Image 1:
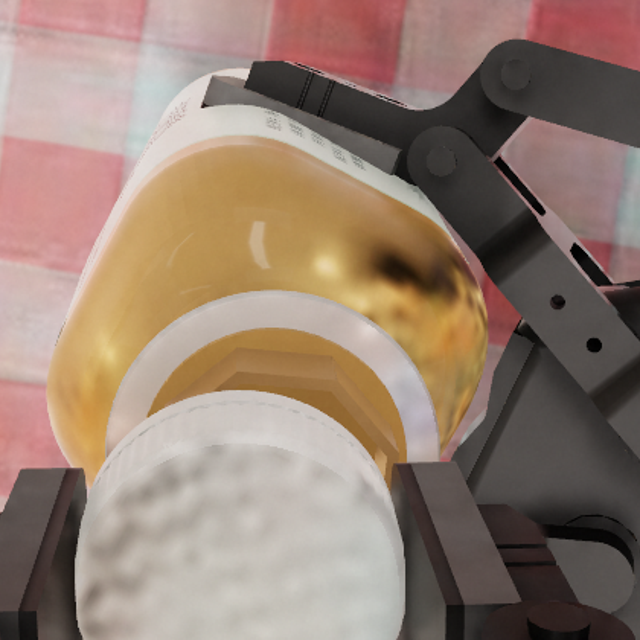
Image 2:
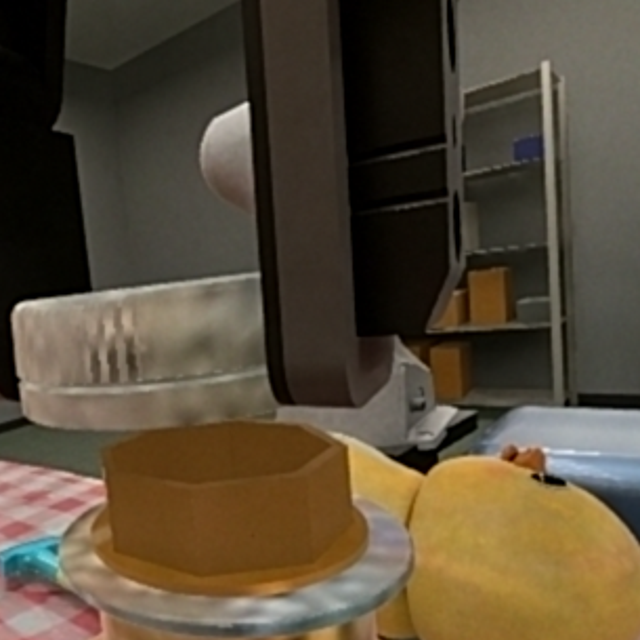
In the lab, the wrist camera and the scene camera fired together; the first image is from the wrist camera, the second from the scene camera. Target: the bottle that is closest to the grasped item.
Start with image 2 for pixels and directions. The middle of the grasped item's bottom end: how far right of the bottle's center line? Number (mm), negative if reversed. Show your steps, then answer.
Leading end at (165, 394), bottle at (213, 445)
Gap along the axis ≈ 7.2 mm
Pushed straight on, it lands at (171, 450)
Its miss has a component of 41.6 px left
Scale that way ≈ 8.11 px/mm
Offset = 41.6 / 8.11 = 5.1 mm
Final answer: -5.1
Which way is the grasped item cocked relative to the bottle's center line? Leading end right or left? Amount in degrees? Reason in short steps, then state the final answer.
Leading end at (165, 394)
10 mm back along its center line: (157, 314)
If it were straight, that would be at (156, 314)
The difference has a component of 0.3 px right
At about 8.23 px/mm, that's 0.3 / 8.23 = 0.0 mm
Its back end leans asin(0.0 / 10) = 0° that way
Final answer: 0 deg
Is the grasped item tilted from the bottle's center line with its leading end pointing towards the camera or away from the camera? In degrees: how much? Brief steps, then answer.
If it were straight, the grasped item would be seen about 80° from end-on
It's seen about 79° from end-on
Its back end leans 80 - 79 = 1° towards the camera, so its leading end points away from the camera
Final answer: 1 deg away
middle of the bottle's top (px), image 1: (274, 489)
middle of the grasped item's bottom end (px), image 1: (239, 539)
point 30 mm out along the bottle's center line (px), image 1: (282, 610)
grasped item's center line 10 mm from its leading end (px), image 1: (240, 579)
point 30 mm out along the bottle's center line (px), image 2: (188, 202)
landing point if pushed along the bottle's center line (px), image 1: (239, 513)
